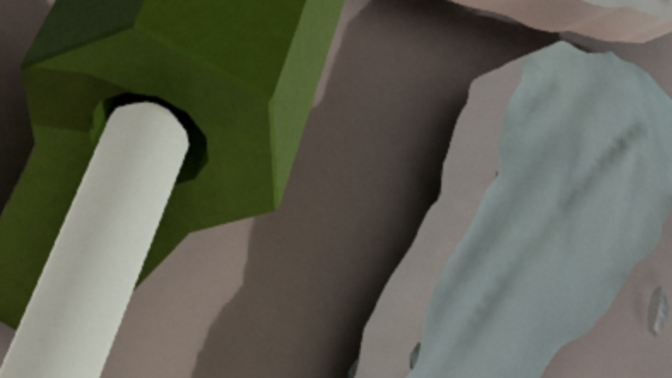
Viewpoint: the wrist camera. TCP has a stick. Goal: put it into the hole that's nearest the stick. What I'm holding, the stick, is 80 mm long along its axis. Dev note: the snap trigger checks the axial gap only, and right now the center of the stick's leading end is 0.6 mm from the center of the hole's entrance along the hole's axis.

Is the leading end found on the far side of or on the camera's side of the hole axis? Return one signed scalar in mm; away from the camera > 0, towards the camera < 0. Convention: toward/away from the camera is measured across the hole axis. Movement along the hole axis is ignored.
-4

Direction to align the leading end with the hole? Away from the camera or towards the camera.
Away

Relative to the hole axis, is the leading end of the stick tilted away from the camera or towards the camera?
Towards

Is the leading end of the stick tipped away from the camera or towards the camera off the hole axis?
Towards

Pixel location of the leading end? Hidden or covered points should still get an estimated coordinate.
x=154, y=117

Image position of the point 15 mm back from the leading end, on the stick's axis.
x=94, y=265

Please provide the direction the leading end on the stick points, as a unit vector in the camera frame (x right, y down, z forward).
[0.37, -0.72, 0.59]

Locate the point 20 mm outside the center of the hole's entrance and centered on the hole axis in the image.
x=71, y=317

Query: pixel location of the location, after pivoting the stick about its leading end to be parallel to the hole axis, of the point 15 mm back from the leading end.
x=98, y=247

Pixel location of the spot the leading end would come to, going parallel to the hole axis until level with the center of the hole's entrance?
x=156, y=113
